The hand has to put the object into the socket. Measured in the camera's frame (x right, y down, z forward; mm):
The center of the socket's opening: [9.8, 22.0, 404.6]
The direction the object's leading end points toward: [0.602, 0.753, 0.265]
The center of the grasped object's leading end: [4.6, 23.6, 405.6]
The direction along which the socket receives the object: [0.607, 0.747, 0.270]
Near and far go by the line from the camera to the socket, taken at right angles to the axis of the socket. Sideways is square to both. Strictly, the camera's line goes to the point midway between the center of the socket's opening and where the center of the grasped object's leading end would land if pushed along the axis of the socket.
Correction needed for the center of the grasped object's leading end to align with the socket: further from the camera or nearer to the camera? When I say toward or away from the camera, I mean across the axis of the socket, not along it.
Nearer

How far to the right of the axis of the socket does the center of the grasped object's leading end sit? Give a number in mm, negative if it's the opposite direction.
-4.9

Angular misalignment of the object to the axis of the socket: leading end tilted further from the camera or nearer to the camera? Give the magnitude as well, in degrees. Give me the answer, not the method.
0 degrees

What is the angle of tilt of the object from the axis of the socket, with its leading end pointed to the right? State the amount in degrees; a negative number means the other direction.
0
